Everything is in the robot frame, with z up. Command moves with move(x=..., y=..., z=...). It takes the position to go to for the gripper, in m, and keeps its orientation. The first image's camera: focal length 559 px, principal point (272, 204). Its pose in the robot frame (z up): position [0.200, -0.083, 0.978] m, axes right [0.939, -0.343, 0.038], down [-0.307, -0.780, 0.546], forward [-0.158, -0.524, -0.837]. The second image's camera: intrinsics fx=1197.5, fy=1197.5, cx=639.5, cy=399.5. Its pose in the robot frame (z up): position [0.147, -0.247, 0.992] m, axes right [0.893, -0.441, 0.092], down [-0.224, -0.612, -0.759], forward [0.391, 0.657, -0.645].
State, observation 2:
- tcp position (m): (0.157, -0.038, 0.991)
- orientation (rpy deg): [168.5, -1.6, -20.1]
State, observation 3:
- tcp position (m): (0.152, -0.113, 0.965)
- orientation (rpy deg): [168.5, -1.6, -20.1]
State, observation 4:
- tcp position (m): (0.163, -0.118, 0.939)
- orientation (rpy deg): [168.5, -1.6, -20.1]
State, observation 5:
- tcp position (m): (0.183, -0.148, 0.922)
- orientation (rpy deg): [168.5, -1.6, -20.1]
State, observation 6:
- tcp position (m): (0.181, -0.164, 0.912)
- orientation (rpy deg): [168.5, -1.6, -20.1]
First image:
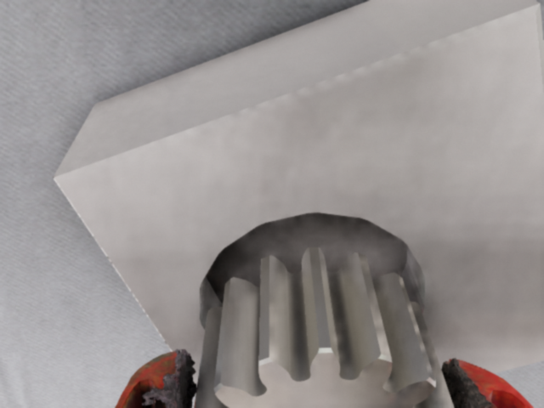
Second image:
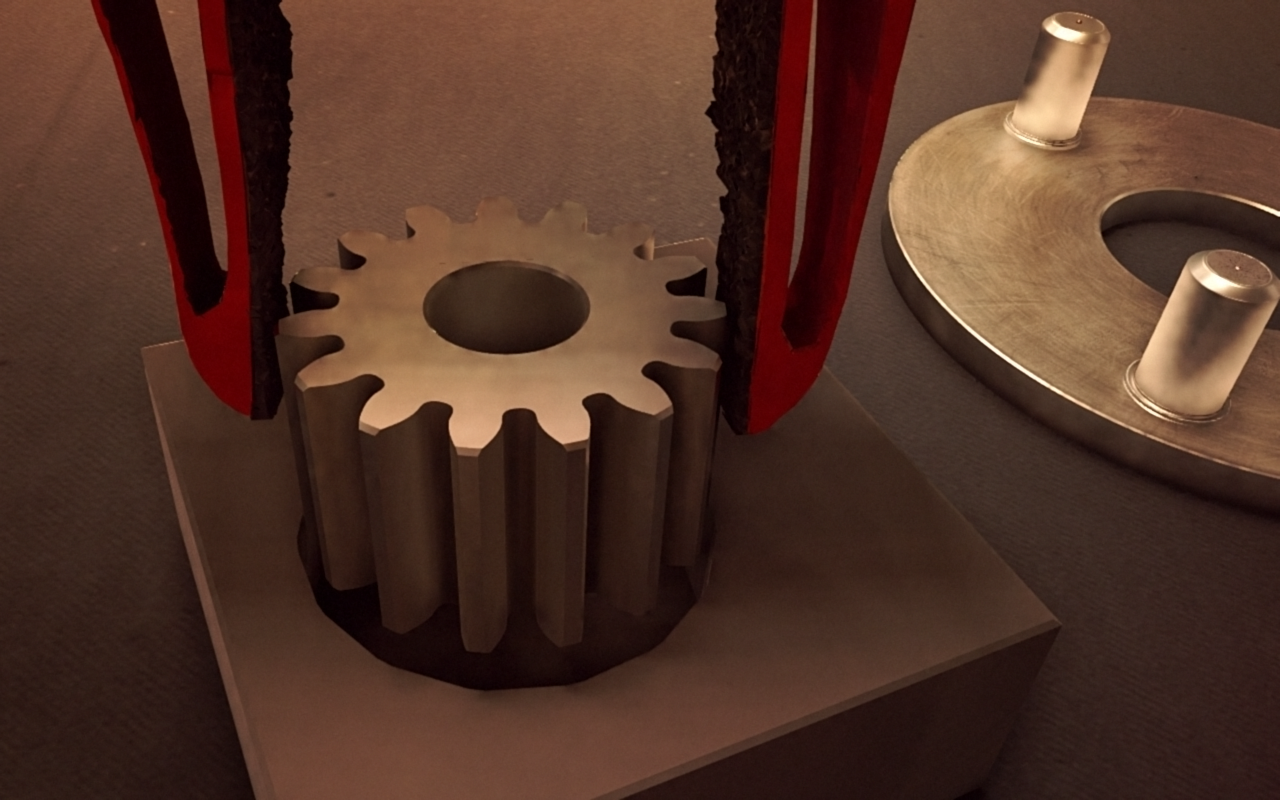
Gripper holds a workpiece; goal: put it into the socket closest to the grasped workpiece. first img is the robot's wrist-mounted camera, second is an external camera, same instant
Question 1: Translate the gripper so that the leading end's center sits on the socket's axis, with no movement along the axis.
move(x=0.182, y=-0.162, z=0.912)

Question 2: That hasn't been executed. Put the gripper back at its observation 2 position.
move(x=0.157, y=-0.038, z=0.991)

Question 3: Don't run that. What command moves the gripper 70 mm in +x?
move(x=0.251, y=-0.164, z=0.912)
